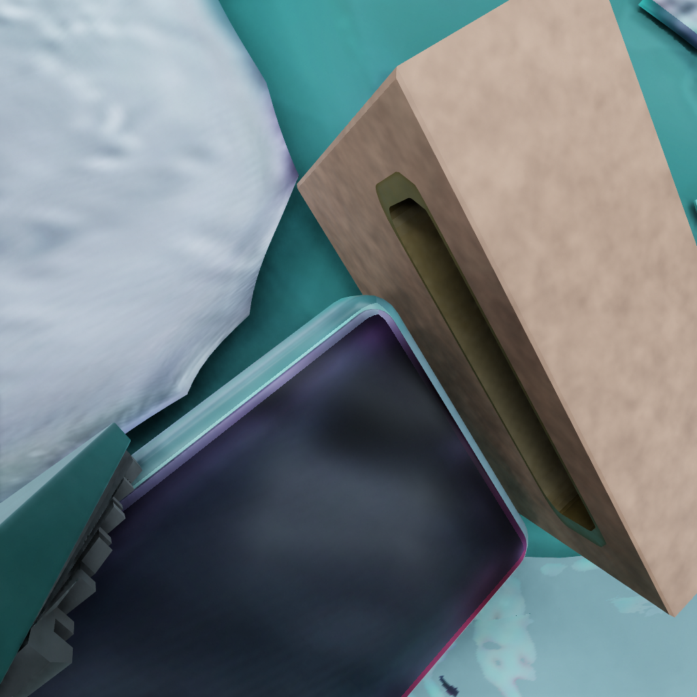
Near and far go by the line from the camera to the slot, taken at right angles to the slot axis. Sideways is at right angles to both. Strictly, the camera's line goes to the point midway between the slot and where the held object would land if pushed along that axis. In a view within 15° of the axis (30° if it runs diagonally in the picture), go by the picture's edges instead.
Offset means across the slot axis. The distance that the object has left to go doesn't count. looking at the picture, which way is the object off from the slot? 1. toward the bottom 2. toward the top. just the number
1

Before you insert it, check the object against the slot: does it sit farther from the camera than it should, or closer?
Farther

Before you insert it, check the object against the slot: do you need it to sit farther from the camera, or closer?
Closer

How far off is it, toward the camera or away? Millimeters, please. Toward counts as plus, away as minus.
-16.2 mm

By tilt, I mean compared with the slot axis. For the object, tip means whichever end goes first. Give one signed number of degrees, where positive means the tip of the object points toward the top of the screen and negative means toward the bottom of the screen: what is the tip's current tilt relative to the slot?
4

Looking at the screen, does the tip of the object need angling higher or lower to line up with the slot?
Lower

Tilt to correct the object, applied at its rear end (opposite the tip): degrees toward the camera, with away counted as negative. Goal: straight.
-4°

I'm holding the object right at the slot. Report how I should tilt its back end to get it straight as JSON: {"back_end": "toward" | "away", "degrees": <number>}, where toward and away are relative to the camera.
{"back_end": "away", "degrees": 4}

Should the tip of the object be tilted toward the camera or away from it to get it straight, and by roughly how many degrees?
Toward the camera, 4°
